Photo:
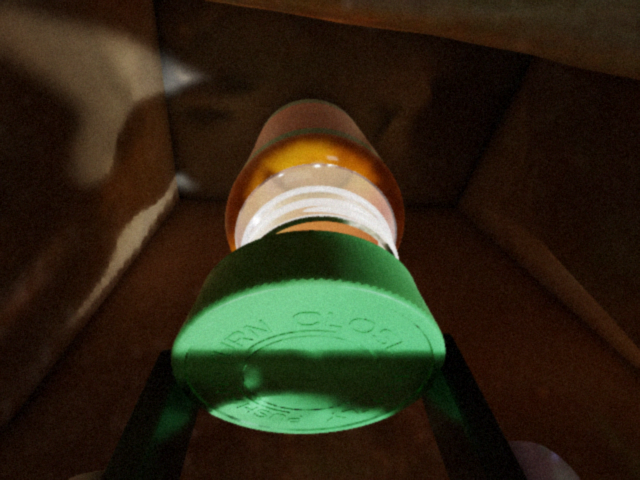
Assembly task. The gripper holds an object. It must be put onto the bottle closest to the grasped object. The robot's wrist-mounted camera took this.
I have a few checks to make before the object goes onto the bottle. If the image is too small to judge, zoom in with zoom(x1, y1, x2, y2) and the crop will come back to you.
zoom(100, 60, 480, 440)
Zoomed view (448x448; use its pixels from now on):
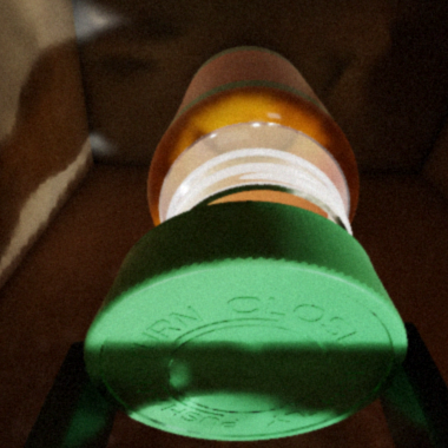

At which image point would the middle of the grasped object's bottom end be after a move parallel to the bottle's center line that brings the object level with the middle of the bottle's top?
(246, 262)

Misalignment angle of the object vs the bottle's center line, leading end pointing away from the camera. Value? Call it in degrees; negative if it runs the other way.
0

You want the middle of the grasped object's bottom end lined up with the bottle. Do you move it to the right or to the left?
right

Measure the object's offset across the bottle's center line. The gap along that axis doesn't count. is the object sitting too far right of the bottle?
no

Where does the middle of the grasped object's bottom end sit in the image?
(248, 306)

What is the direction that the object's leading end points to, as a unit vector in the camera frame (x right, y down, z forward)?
[-0.04, -0.57, 0.82]

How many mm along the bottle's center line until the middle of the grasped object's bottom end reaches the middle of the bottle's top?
17.6 mm

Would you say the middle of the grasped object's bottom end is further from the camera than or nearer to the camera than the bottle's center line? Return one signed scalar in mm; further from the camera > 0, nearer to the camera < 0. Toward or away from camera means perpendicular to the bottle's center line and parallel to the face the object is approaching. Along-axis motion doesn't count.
-2.9

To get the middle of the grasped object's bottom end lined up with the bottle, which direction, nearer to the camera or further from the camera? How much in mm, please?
further, 2.9 mm

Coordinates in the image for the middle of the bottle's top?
(260, 267)
